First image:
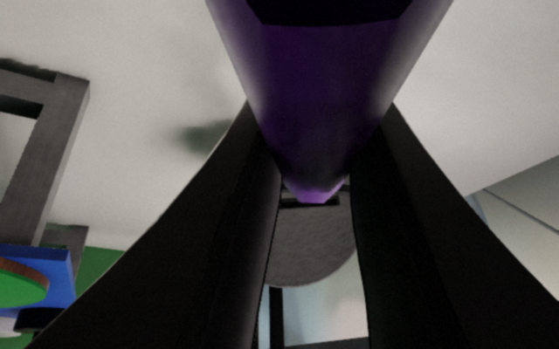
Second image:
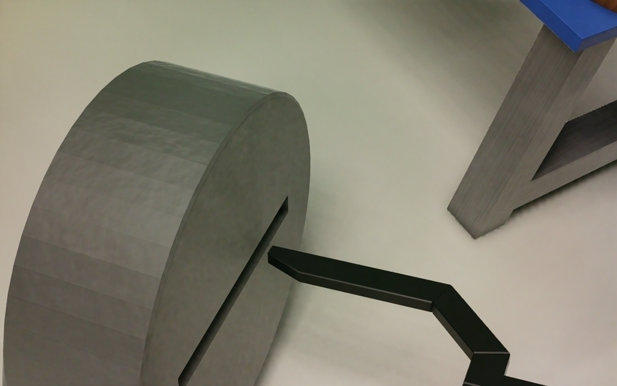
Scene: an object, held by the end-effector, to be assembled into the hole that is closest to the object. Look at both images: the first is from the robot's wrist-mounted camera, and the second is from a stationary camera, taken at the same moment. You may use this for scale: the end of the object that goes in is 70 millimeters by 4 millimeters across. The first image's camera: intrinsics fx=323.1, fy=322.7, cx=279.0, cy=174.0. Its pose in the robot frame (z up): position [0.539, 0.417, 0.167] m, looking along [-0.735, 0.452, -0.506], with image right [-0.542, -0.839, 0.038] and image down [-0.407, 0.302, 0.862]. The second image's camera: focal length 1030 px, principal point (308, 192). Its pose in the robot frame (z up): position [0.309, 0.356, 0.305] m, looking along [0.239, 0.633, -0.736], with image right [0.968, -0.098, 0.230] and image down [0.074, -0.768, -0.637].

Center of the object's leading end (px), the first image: (310, 204)
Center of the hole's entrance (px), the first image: (287, 203)
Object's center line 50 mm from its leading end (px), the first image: (311, 193)
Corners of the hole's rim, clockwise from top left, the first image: (235, 201), (339, 194), (340, 205), (235, 212)
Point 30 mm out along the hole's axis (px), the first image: (284, 193)
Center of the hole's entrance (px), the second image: (238, 287)
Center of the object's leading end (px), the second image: (222, 327)
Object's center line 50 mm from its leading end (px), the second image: (401, 372)
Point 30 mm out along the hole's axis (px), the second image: (337, 318)
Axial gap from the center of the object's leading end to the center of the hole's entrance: 3.0 mm
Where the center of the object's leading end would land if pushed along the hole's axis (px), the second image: (212, 324)
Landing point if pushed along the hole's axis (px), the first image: (310, 204)

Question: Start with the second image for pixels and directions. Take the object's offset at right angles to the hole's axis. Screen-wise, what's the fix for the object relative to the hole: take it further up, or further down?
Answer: Take it further up on the screen.

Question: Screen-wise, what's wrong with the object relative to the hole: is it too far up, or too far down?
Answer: It's too far down on the screen.

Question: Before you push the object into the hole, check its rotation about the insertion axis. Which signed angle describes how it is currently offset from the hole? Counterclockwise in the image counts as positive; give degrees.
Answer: -6.4°

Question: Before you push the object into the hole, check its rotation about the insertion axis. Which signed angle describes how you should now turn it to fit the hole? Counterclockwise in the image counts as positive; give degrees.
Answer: +6.4°

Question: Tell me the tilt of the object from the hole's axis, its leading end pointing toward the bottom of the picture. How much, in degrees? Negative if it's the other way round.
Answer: 3.7

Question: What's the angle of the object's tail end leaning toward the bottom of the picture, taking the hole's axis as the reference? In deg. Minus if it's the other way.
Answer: -3.7

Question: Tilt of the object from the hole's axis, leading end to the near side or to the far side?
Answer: Far side

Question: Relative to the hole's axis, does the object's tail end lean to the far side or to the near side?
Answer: Near side

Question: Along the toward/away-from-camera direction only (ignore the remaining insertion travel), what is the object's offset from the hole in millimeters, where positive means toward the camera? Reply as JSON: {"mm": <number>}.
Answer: {"mm": 11.4}

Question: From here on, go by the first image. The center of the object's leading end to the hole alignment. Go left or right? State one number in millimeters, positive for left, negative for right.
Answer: 16.3

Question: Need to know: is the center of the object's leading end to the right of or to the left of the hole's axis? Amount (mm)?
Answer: Right, 16.3 mm
